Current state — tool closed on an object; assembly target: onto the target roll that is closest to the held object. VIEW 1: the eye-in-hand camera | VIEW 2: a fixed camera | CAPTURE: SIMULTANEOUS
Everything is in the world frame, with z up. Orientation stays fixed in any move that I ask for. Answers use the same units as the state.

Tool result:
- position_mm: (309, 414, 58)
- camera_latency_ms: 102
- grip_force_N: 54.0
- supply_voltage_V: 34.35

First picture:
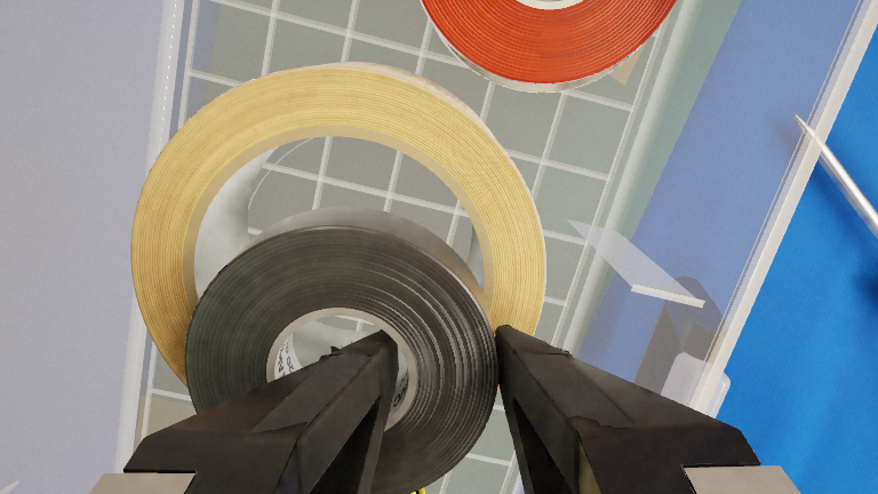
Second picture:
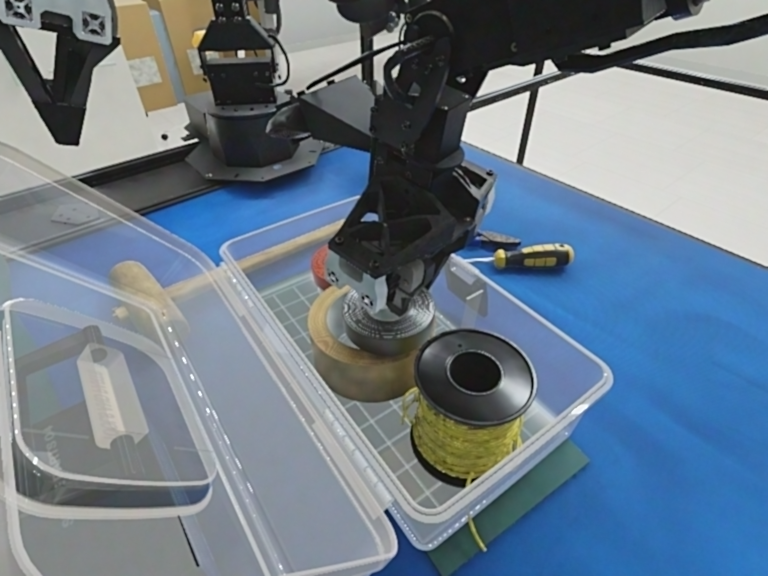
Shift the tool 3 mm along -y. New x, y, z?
(309, 411, 58)
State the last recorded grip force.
54.0 N
